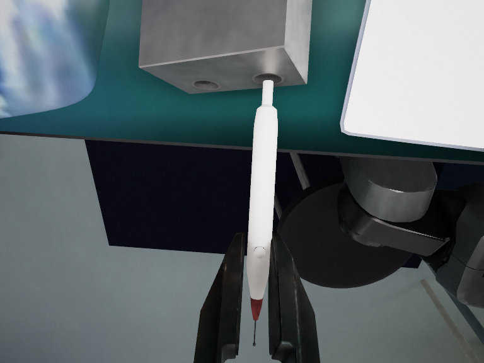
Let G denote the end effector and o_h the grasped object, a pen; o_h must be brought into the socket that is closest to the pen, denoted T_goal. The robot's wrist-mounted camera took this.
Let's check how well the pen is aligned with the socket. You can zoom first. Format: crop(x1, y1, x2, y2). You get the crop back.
crop(210, 50, 330, 170)
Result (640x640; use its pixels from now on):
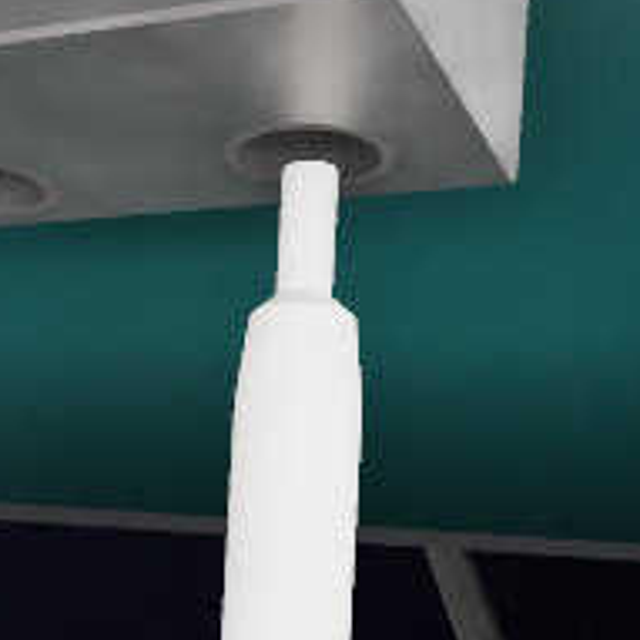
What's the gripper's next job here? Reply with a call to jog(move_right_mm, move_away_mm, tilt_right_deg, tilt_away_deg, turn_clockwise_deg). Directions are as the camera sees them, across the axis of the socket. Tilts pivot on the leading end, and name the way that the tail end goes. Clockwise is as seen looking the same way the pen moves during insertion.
jog(-0.2, -2.1, 0, 1, 0)
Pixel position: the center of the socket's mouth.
(308, 156)
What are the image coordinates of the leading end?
(310, 170)
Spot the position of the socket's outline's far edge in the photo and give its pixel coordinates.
(307, 181)
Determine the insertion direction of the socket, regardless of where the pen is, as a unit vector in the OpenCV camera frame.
[0.06, -1.00, 0.00]
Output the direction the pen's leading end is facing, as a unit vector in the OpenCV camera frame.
[0.06, -1.00, 0.01]
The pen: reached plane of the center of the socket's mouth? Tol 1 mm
yes
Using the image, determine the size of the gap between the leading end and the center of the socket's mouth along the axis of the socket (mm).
1 mm
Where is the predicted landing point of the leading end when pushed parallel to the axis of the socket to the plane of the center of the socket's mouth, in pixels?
(311, 164)
